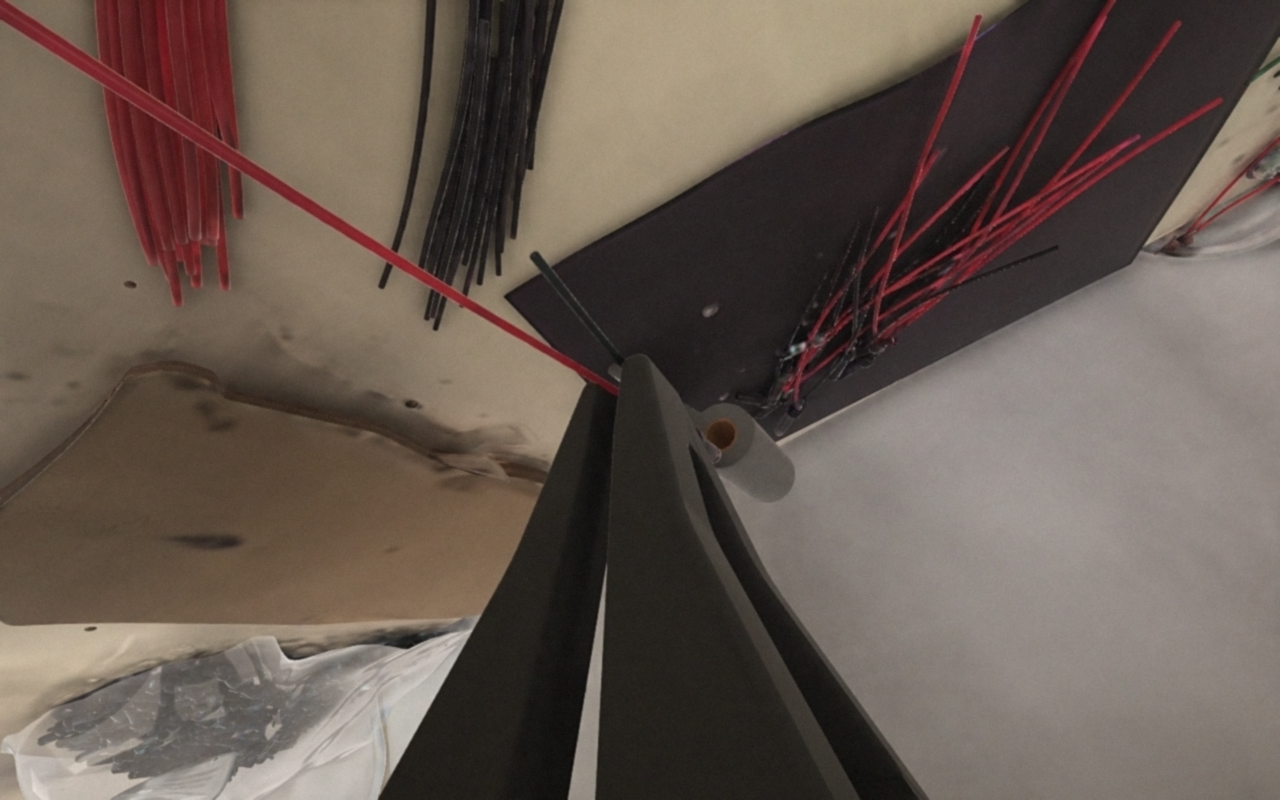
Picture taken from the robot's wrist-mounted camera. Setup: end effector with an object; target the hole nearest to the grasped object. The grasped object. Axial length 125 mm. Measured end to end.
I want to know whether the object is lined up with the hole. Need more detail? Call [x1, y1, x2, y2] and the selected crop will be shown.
[660, 410, 810, 560]
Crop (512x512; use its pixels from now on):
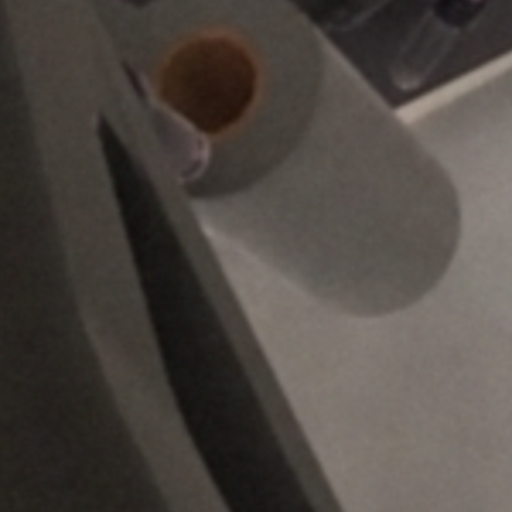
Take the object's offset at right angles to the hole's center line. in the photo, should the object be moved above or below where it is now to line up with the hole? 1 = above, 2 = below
1
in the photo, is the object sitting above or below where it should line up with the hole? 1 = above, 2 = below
2
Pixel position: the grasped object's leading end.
(186, 157)
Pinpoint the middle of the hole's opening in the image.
(207, 85)
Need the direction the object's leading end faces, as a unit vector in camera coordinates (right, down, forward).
[0.49, 0.34, 0.80]
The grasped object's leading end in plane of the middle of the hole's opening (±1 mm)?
no
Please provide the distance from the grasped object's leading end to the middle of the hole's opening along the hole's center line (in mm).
11.2
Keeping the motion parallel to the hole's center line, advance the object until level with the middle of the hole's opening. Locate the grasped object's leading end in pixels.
(245, 202)
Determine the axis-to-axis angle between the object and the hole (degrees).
2
